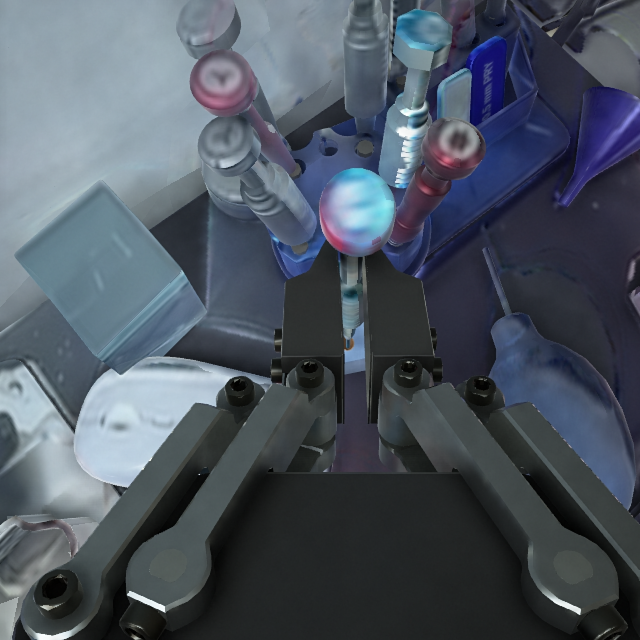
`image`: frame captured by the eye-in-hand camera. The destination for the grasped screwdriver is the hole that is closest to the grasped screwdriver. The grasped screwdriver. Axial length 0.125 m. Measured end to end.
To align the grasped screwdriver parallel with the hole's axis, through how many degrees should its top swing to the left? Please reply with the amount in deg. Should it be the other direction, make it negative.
0
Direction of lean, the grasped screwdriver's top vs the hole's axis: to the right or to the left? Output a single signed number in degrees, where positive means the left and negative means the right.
0
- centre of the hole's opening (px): [347, 343]
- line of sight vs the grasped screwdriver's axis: 16°
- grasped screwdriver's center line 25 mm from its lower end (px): [348, 329]
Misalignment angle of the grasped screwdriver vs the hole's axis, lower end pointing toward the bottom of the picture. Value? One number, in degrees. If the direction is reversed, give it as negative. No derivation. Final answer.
1
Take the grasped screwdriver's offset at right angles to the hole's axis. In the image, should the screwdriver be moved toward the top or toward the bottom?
Top
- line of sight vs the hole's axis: 15°
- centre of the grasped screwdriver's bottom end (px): [347, 347]
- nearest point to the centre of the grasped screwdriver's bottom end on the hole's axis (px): [347, 339]
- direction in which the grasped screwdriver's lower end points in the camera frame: [0.04, 0.31, 0.95]
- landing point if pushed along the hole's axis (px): [347, 351]
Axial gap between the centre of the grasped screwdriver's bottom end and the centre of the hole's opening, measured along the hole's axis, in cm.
Can't tell exactly when looking along the axis: about 0.00 to 1.80 cm. A side view would help.
